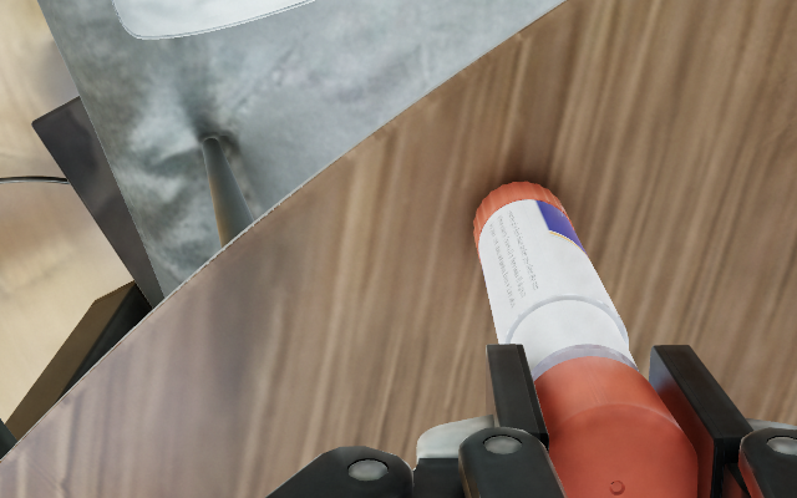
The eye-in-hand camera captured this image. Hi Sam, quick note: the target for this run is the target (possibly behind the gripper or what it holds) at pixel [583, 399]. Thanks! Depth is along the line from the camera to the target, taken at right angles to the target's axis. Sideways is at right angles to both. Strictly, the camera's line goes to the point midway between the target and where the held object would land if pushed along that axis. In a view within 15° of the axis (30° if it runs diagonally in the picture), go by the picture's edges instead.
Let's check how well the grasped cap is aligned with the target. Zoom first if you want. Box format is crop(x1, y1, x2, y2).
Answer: crop(440, 228, 710, 498)
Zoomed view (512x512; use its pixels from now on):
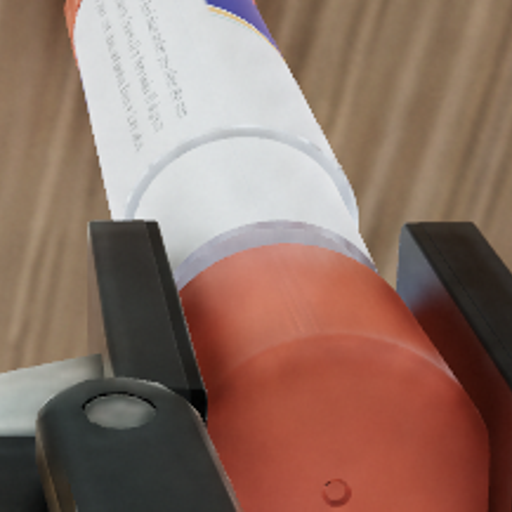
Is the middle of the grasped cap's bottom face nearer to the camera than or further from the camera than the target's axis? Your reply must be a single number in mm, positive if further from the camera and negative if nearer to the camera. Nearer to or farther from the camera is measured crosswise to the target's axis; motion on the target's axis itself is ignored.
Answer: 2.9
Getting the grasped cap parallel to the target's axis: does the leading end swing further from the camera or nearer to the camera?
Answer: Nearer
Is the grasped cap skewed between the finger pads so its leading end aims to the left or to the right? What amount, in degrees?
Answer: Right, 1 degree
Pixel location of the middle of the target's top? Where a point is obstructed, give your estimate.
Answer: (271, 325)
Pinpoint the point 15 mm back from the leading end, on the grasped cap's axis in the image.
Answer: (312, 439)
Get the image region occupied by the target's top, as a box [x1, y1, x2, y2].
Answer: [153, 220, 389, 425]
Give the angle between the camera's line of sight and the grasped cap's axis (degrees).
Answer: 23 degrees
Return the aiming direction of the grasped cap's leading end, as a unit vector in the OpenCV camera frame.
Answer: [0.05, -0.17, 0.98]
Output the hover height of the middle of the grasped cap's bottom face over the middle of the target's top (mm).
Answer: 4.7 mm
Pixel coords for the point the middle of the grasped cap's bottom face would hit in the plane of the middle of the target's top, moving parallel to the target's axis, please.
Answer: (275, 350)
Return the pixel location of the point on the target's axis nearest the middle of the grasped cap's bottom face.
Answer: (281, 350)
